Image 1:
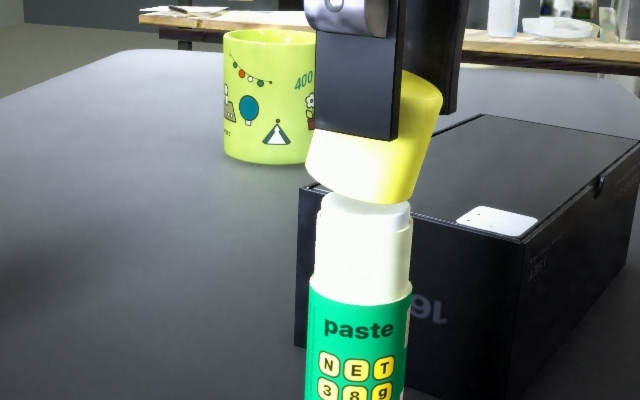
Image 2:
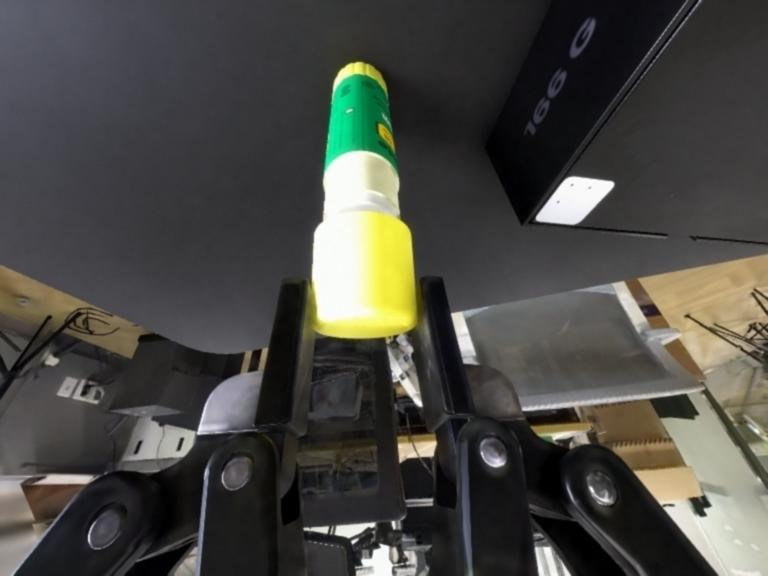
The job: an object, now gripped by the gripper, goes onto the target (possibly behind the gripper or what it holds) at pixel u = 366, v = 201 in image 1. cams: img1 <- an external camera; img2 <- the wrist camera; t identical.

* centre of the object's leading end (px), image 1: (358, 177)
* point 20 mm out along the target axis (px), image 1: (370, 131)
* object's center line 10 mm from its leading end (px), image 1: (369, 144)
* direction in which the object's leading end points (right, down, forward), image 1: [-0.25, 0.87, 0.41]
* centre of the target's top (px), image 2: (362, 232)
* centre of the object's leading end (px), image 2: (363, 239)
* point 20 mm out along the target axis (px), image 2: (363, 278)
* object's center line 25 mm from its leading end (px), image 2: (364, 314)
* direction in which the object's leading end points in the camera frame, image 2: [-0.04, -0.93, 0.36]
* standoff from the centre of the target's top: 6.3 mm
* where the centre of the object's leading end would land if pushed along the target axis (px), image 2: (363, 226)
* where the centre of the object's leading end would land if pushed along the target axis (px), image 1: (357, 199)
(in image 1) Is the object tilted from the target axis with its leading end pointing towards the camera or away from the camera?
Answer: away
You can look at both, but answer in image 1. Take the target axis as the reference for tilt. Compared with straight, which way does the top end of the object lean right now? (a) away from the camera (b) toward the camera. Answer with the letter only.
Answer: b
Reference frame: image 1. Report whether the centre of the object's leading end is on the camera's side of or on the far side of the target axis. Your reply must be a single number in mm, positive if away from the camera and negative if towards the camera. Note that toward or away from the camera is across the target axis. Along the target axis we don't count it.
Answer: 1.3
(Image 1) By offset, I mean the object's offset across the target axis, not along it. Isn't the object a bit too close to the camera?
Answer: No
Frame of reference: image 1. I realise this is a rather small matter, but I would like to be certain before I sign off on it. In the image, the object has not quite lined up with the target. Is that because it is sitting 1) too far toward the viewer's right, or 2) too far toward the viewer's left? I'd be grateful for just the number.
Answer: 2
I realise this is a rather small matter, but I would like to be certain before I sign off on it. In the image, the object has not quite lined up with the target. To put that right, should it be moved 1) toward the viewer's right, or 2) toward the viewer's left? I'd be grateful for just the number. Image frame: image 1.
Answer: 1
